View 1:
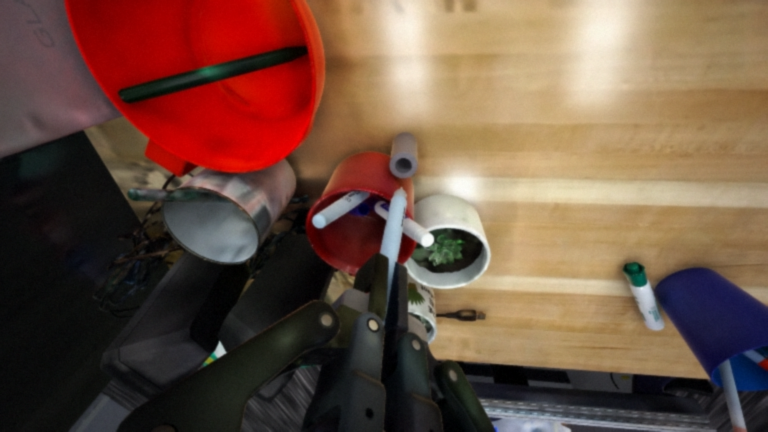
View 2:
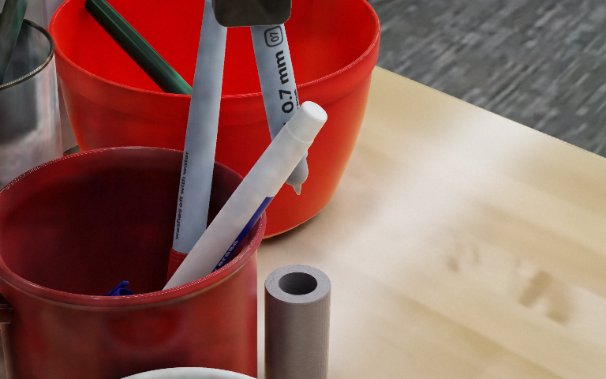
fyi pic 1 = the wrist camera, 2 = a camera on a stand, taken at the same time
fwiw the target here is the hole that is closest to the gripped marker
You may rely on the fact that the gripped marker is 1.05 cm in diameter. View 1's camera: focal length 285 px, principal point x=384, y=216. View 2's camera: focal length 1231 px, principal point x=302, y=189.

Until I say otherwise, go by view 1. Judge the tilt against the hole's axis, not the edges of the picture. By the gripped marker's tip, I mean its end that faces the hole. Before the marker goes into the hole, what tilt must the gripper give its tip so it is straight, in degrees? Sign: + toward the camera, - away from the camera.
-9°

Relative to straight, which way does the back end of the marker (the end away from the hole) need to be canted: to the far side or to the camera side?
Camera side

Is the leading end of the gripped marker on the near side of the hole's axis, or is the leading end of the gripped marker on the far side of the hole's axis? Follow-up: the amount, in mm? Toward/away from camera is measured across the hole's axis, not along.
0 mm

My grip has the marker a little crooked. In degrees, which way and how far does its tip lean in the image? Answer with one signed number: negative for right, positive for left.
-4°

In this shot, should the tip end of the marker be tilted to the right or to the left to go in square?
It should be tilted to the left.
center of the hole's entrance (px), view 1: x=403, y=165
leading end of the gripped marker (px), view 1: x=401, y=187
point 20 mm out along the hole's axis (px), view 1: x=402, y=177
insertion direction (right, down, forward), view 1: [0.08, -0.57, 0.82]
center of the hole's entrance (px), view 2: x=297, y=283
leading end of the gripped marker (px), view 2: x=298, y=194
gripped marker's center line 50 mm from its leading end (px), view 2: x=273, y=58
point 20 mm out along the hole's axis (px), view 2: x=298, y=233
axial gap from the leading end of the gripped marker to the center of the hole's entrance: 35 mm
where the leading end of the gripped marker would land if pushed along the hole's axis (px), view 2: x=297, y=283
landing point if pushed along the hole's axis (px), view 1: x=403, y=165

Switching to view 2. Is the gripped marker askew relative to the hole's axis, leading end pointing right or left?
right

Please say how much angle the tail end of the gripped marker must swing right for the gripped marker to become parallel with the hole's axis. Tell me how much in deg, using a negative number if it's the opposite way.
10
